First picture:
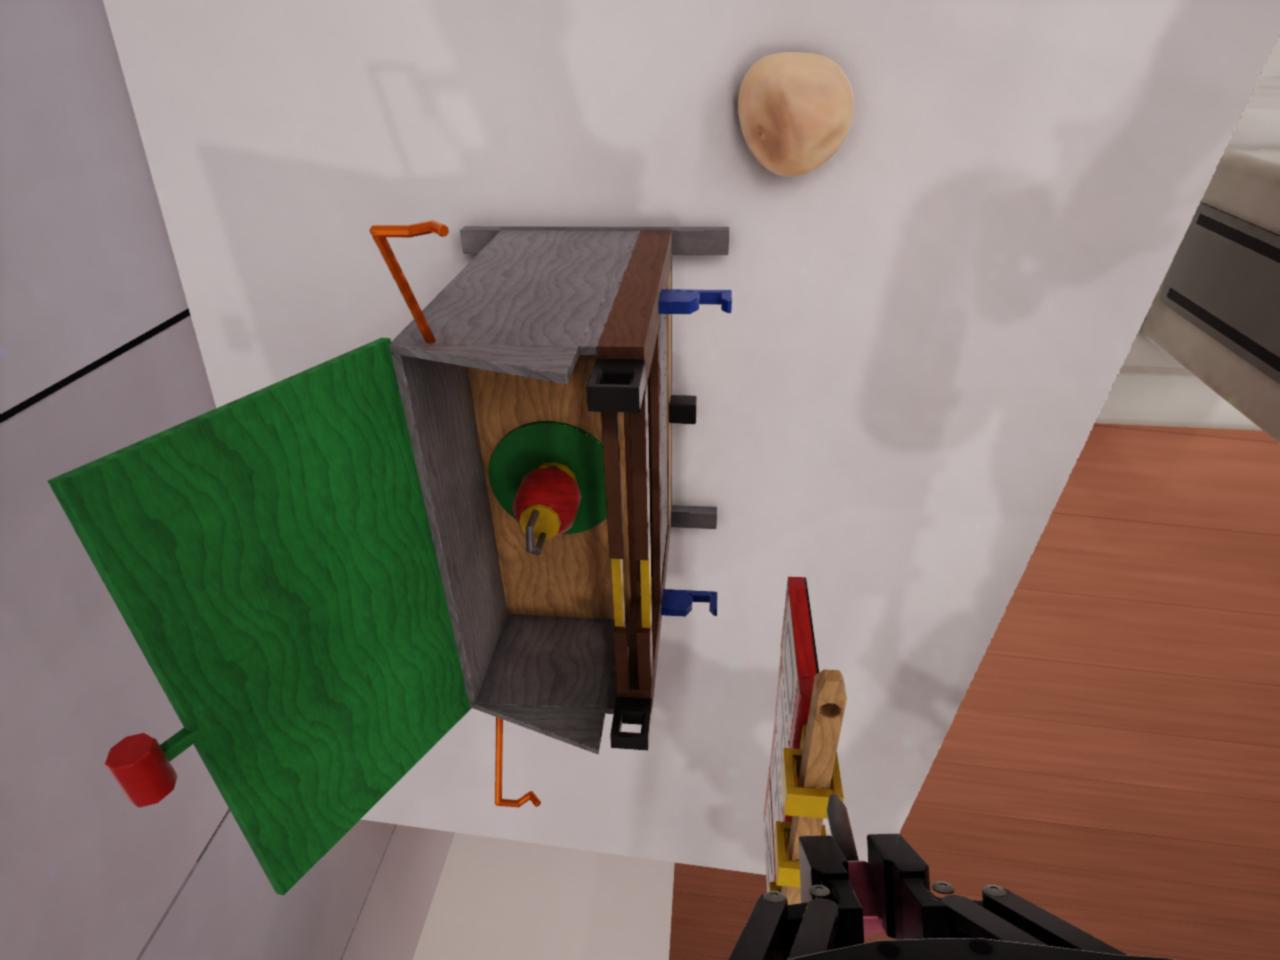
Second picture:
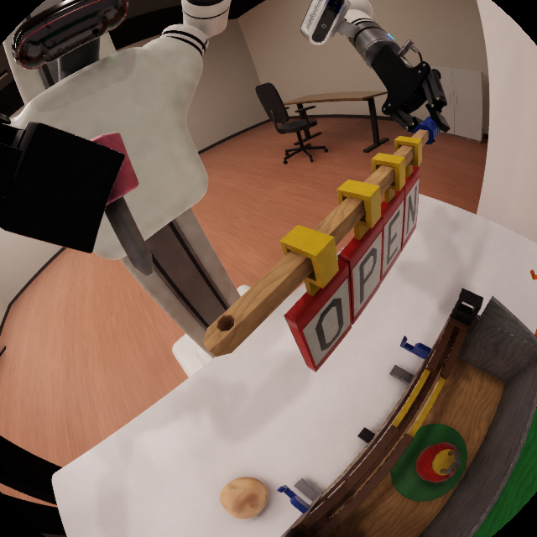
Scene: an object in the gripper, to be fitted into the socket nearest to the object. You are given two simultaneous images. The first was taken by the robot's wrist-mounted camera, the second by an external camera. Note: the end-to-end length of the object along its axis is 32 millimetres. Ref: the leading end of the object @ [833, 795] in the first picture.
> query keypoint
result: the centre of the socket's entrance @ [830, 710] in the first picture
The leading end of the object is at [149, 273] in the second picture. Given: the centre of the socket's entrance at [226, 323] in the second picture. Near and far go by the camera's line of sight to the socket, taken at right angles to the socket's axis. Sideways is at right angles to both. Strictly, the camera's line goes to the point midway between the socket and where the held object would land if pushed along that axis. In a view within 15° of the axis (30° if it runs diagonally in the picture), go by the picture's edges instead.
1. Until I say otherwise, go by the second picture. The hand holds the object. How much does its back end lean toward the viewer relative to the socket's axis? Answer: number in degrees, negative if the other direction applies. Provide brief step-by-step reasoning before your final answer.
If it were straight, the object would be seen about 62° from end-on
It's seen about 69° from end-on
Its back end leans 69 - 62 = 7° away from the viewer, so its leading end points toward the viewer
Final answer: -7
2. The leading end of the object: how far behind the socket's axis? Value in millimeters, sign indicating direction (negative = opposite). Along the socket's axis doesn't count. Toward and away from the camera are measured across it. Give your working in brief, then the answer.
The second picture: leading end at [149, 273], socket at [226, 323]
The first picture: leading end at [833, 795], socket at [830, 710]
Let g be the gap along the axis, d the offset away from the second picture's camera, and s the offset to the right in the second picture
s ≈ -8.2 mm
In the second picture it looks 19.8 mm out along the axis: 0.67 g + 0.74 d + 0.05 s = 19.8
In the first picture it looks -2.4 mm across the axis (right is positive): 0.96 d - 0.26 s = -2.4
Solving: g = 35.4 mm, d = -4.7 mm
Final answer: -4.7
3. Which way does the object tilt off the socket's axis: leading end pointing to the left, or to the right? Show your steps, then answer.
Leading end at [149, 273]
20 mm back along its center line: [110, 196]
If it were straight, that would be at [99, 204]
The difference has a component of 12.9 px to the right
At about 4.8 px/mm, that's 12.9 / 4.8 = 2.7 mm
Its back end leans asin(2.7 / 20) = 8° that way, so its leading end points to the left
Final answer: Left
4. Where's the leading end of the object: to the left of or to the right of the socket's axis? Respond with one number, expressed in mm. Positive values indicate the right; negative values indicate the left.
-8.2
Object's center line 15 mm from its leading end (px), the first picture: [846, 853]
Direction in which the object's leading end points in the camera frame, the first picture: [-0.02, -0.66, 0.75]
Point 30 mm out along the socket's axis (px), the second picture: [180, 261]
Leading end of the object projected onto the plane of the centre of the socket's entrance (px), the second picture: [214, 346]
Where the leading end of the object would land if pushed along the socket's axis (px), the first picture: [819, 691]
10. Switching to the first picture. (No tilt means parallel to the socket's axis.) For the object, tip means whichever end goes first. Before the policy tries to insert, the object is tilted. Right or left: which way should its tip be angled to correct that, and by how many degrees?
Right, 5 degrees
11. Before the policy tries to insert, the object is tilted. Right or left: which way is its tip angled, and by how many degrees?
Left, 5 degrees
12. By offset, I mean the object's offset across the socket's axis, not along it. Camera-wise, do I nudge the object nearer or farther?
farther
